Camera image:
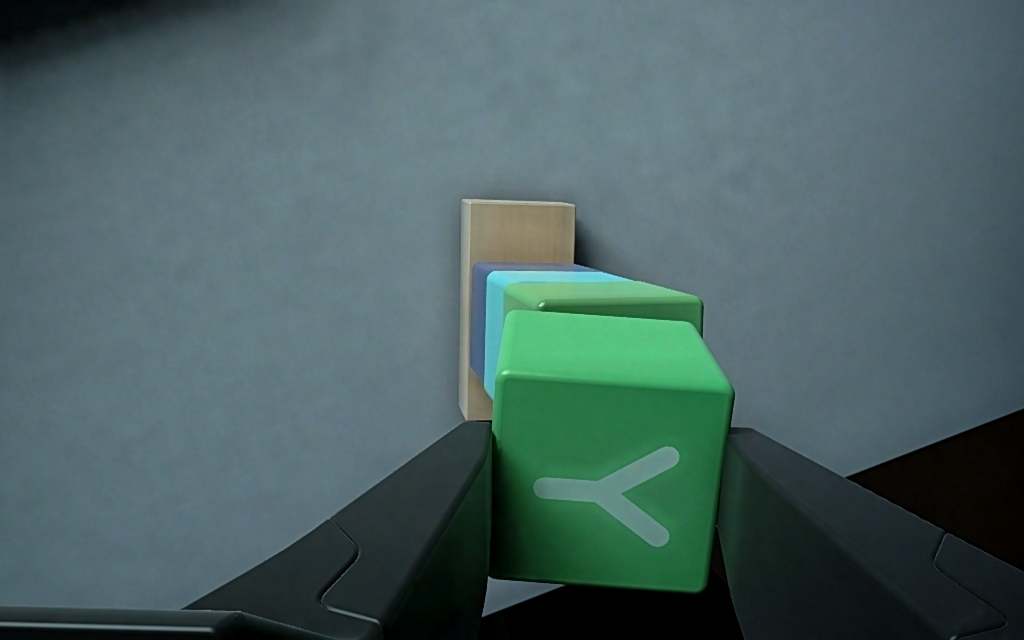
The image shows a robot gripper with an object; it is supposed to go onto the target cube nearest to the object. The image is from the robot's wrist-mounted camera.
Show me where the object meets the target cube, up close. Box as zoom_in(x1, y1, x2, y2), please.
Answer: zoom_in(290, 200, 730, 640)
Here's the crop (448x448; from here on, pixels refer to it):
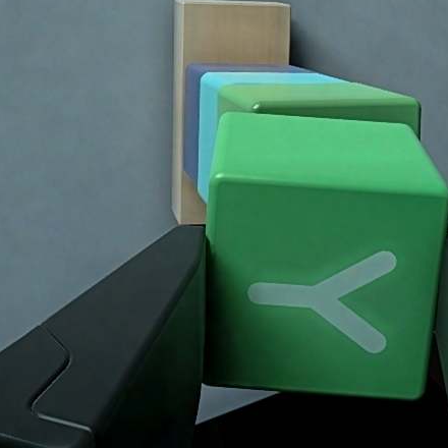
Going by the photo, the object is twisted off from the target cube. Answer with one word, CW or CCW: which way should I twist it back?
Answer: CCW
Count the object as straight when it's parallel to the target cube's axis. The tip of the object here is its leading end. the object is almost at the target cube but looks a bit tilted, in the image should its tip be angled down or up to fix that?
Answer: its tip should be angled down.
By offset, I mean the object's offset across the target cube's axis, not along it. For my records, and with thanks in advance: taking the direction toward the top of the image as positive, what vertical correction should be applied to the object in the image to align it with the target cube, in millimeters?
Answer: +1.2 mm
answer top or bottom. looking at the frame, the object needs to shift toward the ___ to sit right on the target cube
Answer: top
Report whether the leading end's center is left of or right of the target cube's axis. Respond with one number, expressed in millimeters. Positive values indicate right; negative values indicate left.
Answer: -6.9
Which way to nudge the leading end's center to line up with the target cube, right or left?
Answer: right
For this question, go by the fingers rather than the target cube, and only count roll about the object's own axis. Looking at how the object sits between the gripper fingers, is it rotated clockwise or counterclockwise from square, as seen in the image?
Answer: Clockwise
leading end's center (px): (307, 206)
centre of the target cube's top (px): (337, 188)
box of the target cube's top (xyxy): [249, 97, 424, 280]
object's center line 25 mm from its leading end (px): (318, 277)
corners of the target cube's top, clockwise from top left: (250, 101), (424, 97), (418, 269), (249, 280)
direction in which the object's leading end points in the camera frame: [0.04, -0.27, 0.96]
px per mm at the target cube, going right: 5.8
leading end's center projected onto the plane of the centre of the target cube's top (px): (297, 197)
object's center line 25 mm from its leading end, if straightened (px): (365, 252)
